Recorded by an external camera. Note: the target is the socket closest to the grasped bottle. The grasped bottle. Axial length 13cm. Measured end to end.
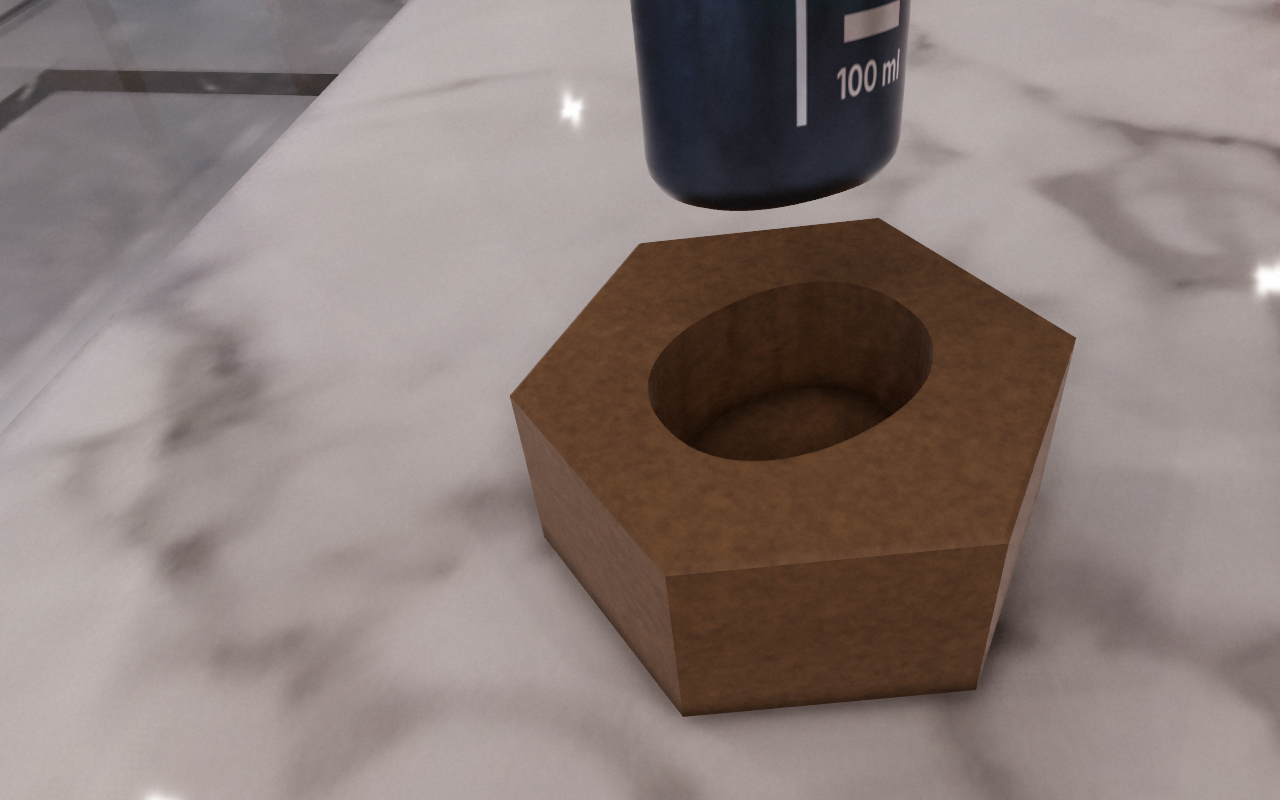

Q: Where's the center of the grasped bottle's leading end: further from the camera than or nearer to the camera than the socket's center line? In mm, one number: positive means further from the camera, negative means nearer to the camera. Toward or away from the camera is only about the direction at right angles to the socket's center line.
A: 18.4

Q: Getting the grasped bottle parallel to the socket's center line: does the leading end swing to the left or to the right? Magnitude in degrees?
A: 2° right

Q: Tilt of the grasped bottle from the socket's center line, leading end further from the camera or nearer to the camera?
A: nearer

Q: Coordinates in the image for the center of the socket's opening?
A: (790, 363)

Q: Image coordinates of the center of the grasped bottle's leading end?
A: (772, 175)

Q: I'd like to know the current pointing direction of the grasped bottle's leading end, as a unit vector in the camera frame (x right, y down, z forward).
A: [0.05, 0.84, 0.53]

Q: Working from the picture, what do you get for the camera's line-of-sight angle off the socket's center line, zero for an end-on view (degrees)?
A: 49

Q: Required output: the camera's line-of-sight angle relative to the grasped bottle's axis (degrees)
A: 70

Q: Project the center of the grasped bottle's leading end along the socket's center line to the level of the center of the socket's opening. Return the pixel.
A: (773, 287)

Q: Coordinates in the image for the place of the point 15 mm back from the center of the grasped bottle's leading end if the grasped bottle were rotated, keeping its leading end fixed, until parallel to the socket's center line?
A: (771, 77)

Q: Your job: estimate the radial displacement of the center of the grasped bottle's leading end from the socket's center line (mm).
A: 18.6
